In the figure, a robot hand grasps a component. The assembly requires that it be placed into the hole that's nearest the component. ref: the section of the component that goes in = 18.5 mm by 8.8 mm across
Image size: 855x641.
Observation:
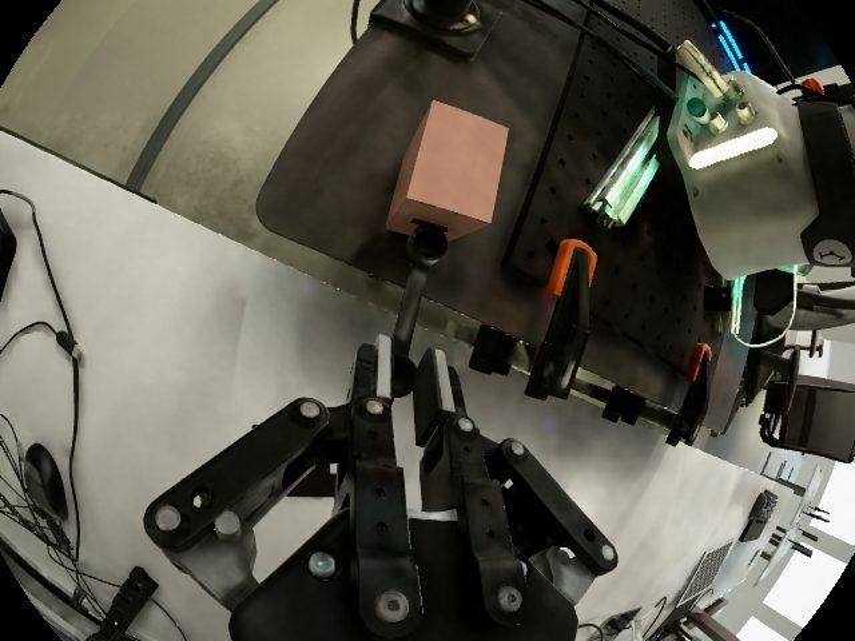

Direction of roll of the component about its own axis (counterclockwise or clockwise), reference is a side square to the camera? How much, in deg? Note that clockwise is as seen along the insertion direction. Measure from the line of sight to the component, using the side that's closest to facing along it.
Clockwise, 14.4°

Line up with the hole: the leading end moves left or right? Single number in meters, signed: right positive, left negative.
0.0000

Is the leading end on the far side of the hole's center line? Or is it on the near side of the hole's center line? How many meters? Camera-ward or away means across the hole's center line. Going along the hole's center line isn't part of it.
Hard to tell from this view: somewhere between 0.0050 m to the near side and 0.0070 m to the far side. A closer look or another angle would help.

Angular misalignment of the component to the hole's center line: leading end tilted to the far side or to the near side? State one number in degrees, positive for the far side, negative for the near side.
13.8

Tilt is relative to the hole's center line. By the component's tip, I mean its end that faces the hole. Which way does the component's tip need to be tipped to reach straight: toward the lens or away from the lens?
Toward the lens, by 13.8°.

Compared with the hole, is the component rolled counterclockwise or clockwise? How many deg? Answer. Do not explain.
Clockwise, 2.2°

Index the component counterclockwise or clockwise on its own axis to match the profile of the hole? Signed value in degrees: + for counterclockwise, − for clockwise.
2.2
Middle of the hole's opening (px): (431, 225)
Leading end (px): (430, 228)
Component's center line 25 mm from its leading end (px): (420, 274)
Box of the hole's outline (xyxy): [409, 218, 453, 232]
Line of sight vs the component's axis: 62.6°
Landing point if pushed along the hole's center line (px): (431, 225)
